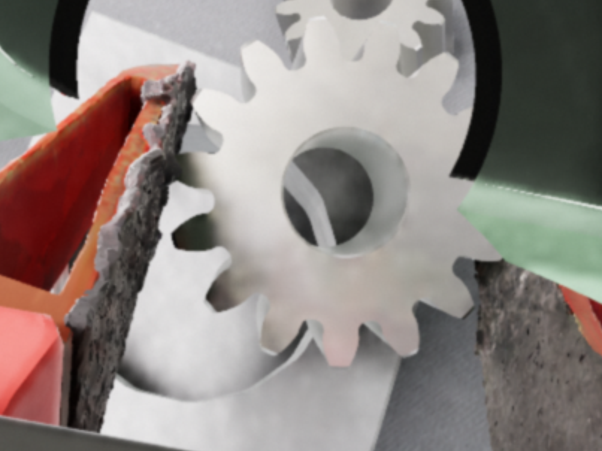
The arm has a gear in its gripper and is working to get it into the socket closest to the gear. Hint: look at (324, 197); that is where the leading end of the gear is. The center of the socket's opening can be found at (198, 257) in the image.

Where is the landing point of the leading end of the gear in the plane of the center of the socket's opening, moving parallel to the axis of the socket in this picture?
(316, 208)
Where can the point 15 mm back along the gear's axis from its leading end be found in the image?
(336, 194)
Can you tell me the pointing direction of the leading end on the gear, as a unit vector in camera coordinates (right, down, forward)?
[-0.12, 0.00, 0.99]
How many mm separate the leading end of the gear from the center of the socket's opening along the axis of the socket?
Hard to tell when looking along the axis: about 0 to 13 mm. A look from the side would settle it.
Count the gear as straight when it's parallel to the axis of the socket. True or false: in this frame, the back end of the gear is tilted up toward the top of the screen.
False
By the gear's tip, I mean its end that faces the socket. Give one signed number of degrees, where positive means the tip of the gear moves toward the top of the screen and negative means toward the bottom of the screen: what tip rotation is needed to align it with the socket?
-12
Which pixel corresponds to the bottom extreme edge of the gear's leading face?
(320, 337)
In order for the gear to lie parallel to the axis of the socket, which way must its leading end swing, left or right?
Left
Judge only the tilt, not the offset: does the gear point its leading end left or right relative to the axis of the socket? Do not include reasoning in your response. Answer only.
Right
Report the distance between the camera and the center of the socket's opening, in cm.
12.1 cm
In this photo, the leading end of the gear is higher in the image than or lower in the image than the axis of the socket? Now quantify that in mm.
8.4 mm higher
